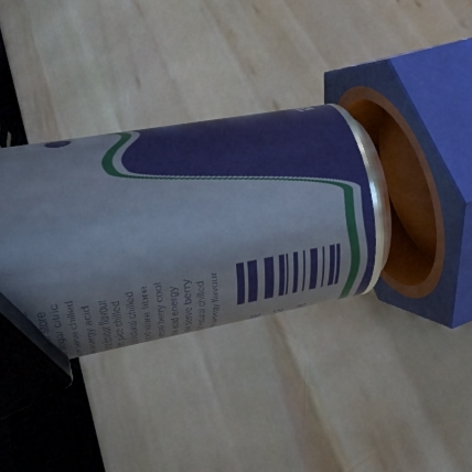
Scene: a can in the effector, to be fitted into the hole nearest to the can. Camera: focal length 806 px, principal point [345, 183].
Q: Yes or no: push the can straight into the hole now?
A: No. Tilt the can's back end 8 degrees toward the bottom of the picture and 3 degrees nearer to the camera, pivoting on its leading end. Shift the can 1.2 mm toward the bottom of the picture and 3.3 mm further from the camera. Then guide it straight in.
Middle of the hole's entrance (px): [382, 193]
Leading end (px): [359, 196]
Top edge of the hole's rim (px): [352, 101]
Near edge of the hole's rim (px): [426, 179]
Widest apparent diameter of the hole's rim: 195 px
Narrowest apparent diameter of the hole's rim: 83 px
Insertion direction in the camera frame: [0.88, -0.28, 0.39]
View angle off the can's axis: 70 degrees
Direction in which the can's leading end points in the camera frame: [0.93, -0.16, 0.33]
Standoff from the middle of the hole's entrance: 8.5 mm
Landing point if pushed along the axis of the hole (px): [385, 187]
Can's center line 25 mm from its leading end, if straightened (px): [277, 223]
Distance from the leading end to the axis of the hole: 3.6 mm
